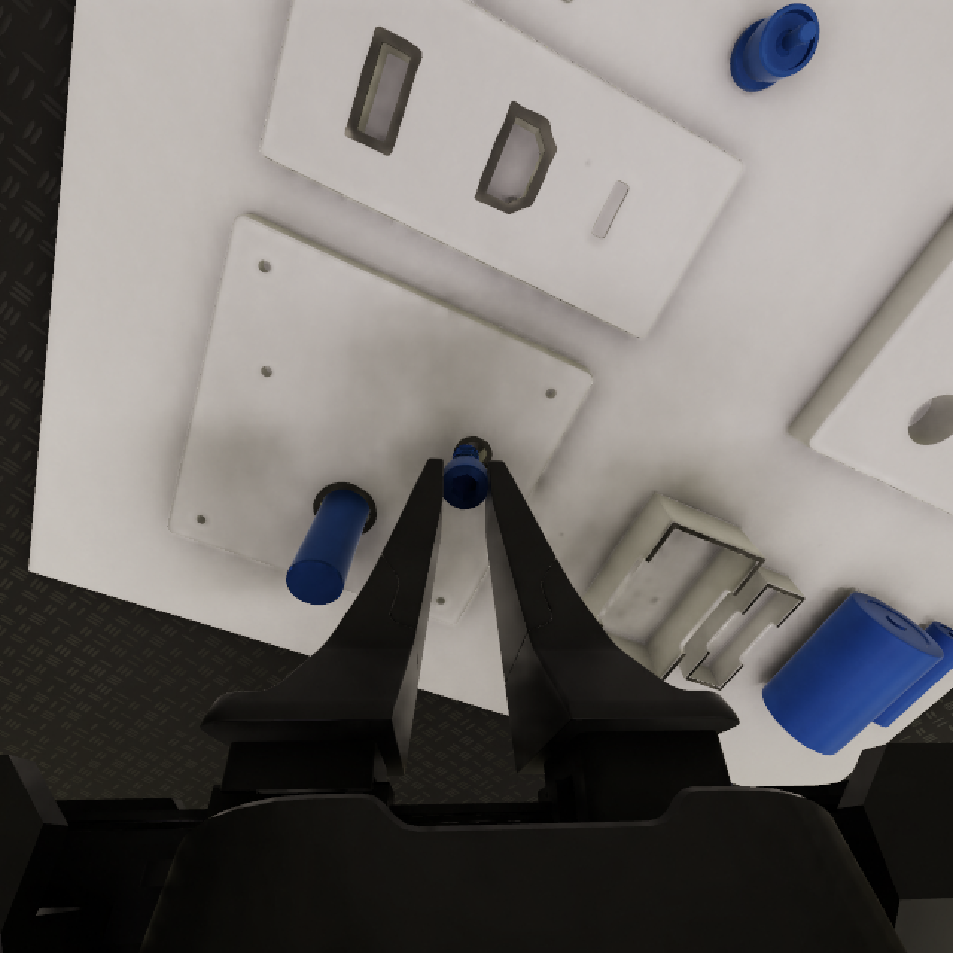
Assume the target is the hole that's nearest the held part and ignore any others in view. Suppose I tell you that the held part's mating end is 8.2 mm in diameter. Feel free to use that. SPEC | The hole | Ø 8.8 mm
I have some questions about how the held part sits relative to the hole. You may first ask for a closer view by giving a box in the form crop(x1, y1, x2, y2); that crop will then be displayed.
crop(380, 360, 530, 510)
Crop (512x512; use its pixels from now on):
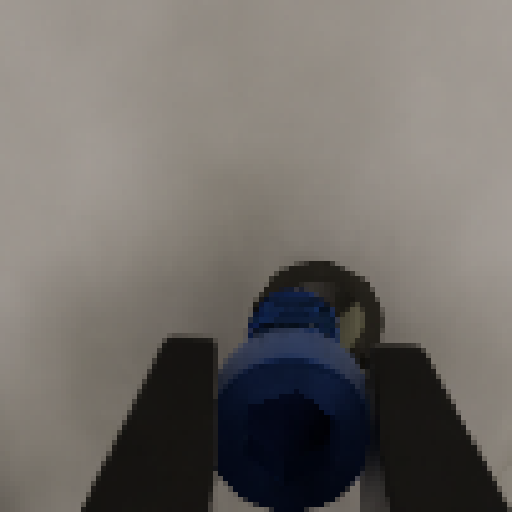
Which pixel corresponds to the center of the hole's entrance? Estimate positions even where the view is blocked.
(317, 323)
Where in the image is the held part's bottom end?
(293, 329)
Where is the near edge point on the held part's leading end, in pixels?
(293, 285)
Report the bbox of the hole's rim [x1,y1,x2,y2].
[272, 281, 363, 364]
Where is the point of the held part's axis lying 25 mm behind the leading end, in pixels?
(290, 424)
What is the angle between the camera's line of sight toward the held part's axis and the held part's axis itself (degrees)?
17.1 deg
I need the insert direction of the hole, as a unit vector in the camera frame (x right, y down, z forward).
[-0.01, -0.45, 0.89]
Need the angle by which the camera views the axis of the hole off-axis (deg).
24.5 deg
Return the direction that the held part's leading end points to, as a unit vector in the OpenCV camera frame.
[-0.01, -0.33, 0.94]
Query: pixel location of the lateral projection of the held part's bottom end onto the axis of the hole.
(318, 358)
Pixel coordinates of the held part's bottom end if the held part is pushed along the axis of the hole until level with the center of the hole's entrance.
(293, 296)
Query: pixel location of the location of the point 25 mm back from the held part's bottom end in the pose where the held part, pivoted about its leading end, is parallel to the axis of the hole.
(291, 462)
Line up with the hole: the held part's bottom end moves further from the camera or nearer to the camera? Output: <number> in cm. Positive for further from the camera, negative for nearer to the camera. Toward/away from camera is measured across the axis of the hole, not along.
0.29
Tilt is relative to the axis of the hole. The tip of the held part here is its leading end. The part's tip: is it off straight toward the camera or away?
Away, by 7.6°.
